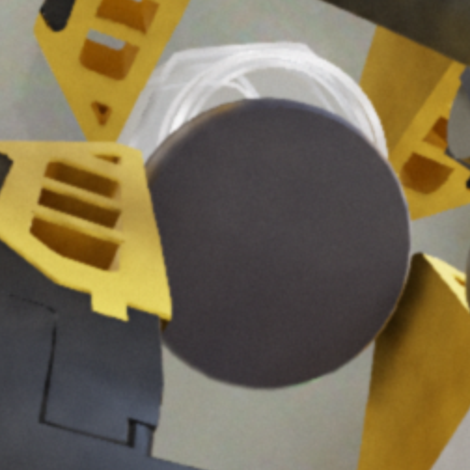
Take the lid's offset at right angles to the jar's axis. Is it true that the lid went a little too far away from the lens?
No
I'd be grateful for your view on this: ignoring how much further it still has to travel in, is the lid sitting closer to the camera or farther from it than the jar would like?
closer
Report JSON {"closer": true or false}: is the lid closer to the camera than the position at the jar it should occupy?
{"closer": true}
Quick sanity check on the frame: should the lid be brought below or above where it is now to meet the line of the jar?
Above
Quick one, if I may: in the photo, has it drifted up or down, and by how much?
Down, 14 mm
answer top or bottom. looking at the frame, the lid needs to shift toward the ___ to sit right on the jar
top
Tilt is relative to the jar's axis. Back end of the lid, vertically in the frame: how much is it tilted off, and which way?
4°, down
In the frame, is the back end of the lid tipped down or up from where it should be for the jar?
down
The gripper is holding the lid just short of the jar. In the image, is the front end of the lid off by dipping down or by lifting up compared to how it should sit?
up
